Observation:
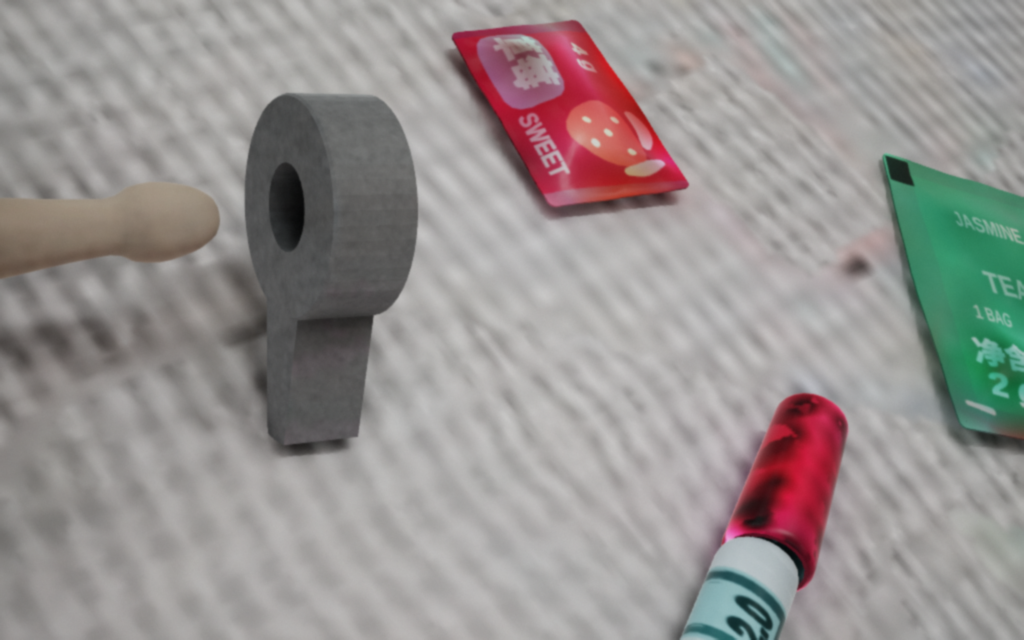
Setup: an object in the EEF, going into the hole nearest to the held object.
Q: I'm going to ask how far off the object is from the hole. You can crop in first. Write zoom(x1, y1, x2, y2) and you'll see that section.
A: zoom(0, 0, 410, 410)
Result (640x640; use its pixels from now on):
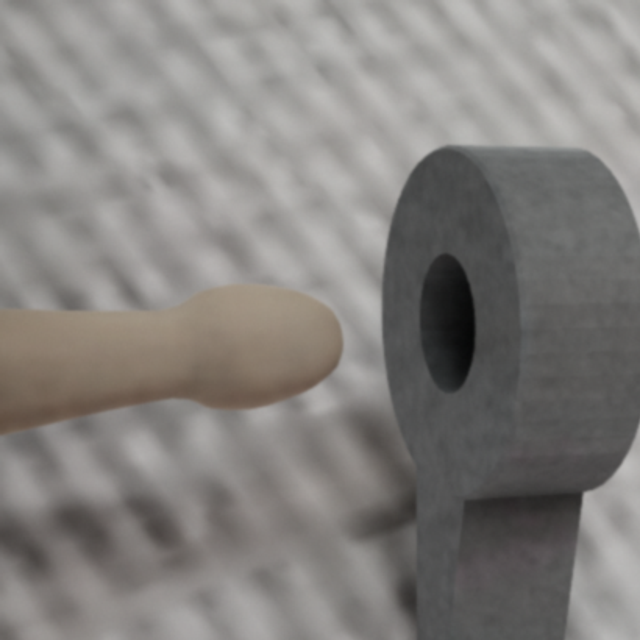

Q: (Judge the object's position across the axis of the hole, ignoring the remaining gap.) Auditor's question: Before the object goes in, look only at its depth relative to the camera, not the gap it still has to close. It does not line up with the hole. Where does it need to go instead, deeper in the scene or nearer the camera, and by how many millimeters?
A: Nearer the camera, 3.4 mm

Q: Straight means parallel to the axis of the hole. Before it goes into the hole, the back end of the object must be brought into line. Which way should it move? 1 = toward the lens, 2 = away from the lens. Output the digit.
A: 1

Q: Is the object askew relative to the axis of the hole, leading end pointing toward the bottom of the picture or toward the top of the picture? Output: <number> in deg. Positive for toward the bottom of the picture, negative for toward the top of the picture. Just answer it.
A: -4
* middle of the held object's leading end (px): x=339, y=336
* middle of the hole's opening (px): x=446, y=323
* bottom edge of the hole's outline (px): x=449, y=393
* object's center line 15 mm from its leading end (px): x=202, y=350
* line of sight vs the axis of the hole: 67 deg
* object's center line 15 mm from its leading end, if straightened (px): x=204, y=340
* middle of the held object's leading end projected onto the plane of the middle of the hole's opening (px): x=435, y=334
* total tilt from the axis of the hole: 6 deg
